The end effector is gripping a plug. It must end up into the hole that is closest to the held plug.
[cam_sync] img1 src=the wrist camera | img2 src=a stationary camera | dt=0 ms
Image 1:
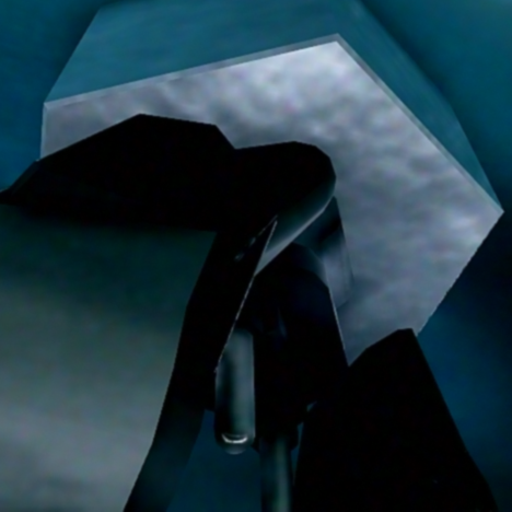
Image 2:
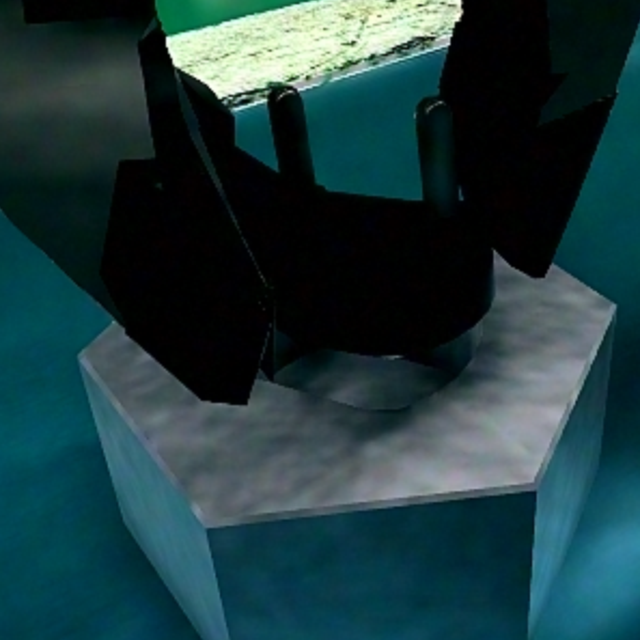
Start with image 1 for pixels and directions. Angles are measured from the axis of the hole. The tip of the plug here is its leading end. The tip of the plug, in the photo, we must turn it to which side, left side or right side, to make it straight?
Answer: right

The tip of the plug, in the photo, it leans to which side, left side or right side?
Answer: left

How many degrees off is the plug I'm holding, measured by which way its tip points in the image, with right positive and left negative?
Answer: -2°

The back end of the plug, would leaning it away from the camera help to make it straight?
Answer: Yes

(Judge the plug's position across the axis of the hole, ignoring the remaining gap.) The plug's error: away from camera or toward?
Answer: Away from the camera.
